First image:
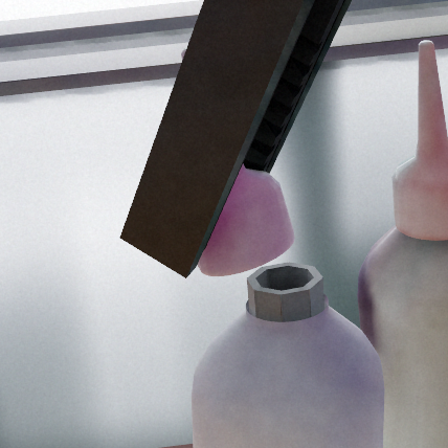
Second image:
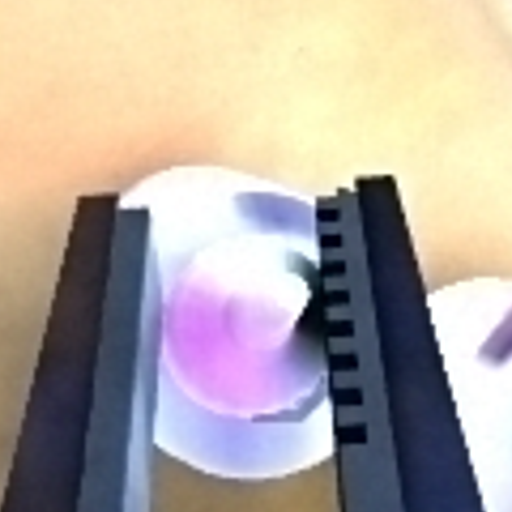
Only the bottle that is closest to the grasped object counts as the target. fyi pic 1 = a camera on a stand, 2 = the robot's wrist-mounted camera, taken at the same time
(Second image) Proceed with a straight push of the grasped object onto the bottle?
Not yet. Tilt the grasped object's tail end 14° down in the image, pivoting on its leading end. Move the grasped object 4 mm right and 4 mm down in the image. Then push it straight on.

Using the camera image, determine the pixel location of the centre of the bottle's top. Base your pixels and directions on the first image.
(284, 277)

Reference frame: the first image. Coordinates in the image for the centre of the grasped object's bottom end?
(247, 257)

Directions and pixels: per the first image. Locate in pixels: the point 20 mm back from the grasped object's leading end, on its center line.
(213, 140)

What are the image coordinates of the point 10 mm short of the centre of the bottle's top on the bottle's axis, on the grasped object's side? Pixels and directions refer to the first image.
(280, 222)

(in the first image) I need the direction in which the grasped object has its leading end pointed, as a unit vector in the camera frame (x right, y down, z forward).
[0.28, 0.90, 0.33]

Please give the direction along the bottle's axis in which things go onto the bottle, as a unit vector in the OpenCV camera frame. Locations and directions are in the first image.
[0.08, 0.88, 0.47]

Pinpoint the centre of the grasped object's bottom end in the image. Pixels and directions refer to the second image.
(242, 330)

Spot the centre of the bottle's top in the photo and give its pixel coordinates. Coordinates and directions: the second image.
(279, 364)

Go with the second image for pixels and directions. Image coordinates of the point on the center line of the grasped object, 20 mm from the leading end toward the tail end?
(263, 310)

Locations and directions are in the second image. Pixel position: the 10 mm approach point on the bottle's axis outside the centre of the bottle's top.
(289, 383)

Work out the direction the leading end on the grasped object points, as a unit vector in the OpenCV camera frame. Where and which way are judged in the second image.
[-0.17, 0.23, 0.96]

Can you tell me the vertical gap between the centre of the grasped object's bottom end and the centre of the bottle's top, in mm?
5

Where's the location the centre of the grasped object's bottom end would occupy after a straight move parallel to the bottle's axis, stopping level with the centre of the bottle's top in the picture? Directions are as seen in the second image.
(239, 323)

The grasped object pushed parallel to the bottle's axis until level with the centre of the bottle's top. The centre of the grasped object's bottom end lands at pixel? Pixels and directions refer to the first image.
(250, 284)
